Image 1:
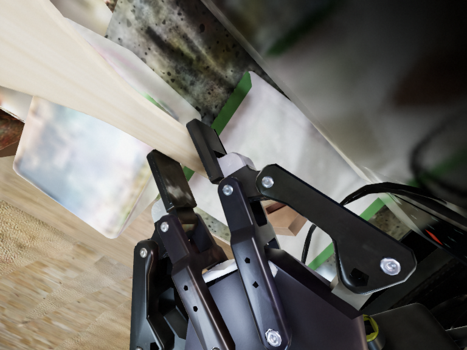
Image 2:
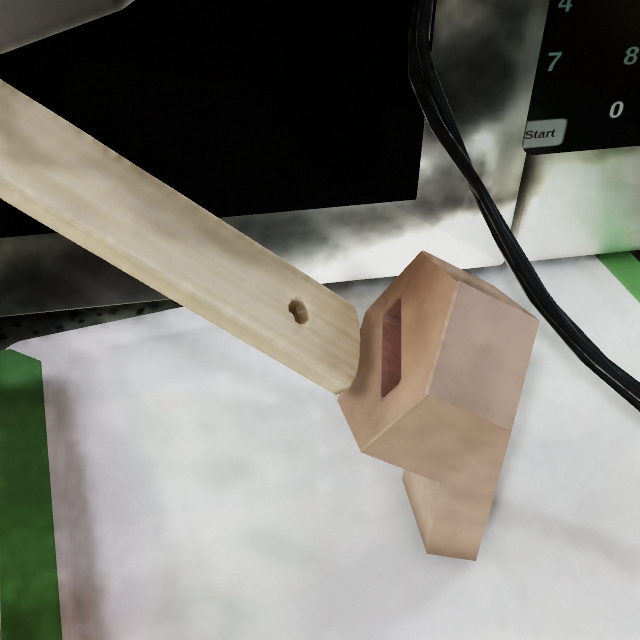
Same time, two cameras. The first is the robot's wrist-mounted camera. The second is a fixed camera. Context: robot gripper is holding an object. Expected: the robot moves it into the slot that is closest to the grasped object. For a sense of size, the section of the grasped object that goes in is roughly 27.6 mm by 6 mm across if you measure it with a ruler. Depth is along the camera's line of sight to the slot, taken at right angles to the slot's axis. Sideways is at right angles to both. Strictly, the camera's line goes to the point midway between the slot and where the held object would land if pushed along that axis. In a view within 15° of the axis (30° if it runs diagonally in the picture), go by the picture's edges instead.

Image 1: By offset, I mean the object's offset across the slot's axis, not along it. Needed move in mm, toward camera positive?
5 mm
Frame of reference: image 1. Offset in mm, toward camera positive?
-5 mm
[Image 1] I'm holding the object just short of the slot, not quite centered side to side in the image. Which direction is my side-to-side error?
Leftward.
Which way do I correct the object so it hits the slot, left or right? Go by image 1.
right
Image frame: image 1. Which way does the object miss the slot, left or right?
left
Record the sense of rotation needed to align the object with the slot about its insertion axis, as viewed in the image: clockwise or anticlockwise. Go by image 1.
anticlockwise
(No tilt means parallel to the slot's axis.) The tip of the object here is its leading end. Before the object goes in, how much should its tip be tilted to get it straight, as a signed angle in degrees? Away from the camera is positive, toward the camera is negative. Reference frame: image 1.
-12°
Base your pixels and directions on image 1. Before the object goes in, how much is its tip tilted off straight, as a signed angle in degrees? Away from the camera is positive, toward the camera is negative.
+12°
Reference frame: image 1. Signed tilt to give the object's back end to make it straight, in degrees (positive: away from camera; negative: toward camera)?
+12°
